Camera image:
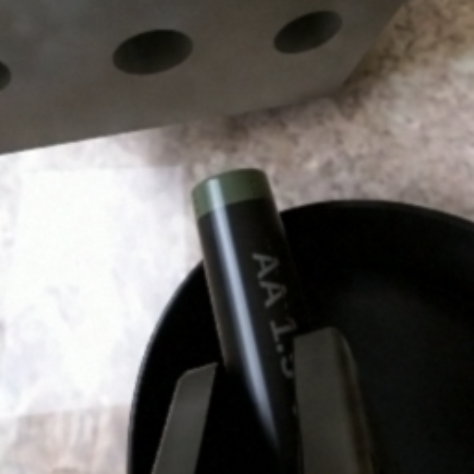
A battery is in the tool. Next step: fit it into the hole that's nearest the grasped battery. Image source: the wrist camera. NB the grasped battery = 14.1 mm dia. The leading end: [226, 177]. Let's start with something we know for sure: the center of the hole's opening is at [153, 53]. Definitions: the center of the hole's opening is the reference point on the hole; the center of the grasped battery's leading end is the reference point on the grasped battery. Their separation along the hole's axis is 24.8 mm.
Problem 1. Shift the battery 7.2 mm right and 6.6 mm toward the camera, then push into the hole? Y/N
No. That move goes the wrong way. Move the battery 7.2 mm left and 6.6 mm toward the camera. Then guide it straight in.
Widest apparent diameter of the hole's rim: 82 px
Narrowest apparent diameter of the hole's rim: 43 px
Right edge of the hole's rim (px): [193, 43]
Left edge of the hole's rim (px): [113, 63]
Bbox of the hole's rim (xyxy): [112, 29, 193, 74]
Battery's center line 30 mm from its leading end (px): [275, 369]
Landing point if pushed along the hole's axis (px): [194, 61]
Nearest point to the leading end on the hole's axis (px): [183, 178]
